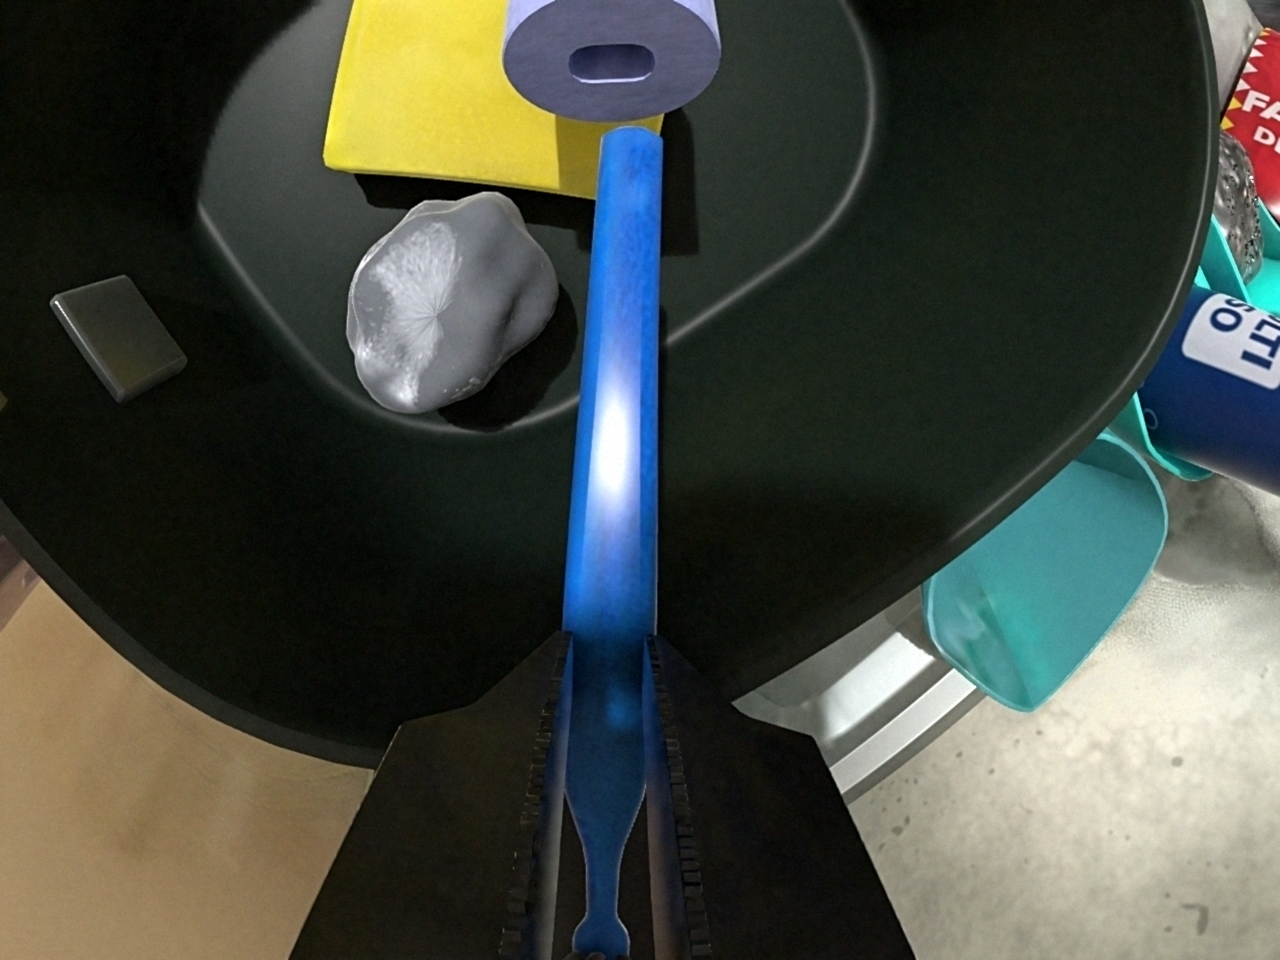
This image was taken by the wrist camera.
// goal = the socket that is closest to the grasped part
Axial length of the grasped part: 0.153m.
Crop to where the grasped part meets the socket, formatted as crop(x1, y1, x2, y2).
crop(430, 0, 830, 400)
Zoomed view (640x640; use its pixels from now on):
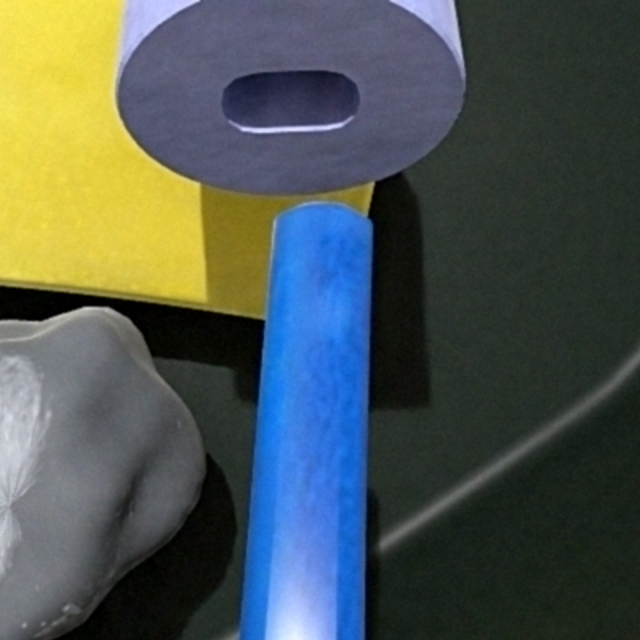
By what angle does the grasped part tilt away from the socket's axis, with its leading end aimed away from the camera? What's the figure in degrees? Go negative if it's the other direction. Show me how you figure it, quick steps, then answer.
Leading end at (323, 211)
30 mm back along its center line: (308, 520)
If it were straight, that would be at (336, 513)
The difference has a component of 8.3 px farther from the camera
At about 3.52 px/mm, that's 8.3 / 3.52 = 2.4 mm
Its tail end leans asin(2.4 / 30) = 5° that way, so its leading end points closer to the camera
=> -5
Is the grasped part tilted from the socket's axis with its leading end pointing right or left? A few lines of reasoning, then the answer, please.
Leading end at (323, 211)
30 mm back along its center line: (308, 520)
If it were straight, that would be at (336, 513)
The difference has a component of 27.4 px left
At about 12.1 px/mm, that's 27.4 / 12.1 = 2.3 mm
Its tail end leans asin(2.3 / 30) = 4° that way, so its leading end points right
=> right
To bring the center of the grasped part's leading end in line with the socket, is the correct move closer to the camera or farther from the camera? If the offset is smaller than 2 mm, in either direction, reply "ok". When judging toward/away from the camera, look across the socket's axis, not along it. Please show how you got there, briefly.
Leading end at (323, 211), socket at (290, 102)
Gap along the axis ≈ 13.8 mm
Pushed straight in, it lands at (319, 104)
Its miss has a component of 3.4 px farther from the camera
Scale that way ≈ 6.34 px/mm
Offset = 3.4 / 6.34 = 0.5 mm
=> ok
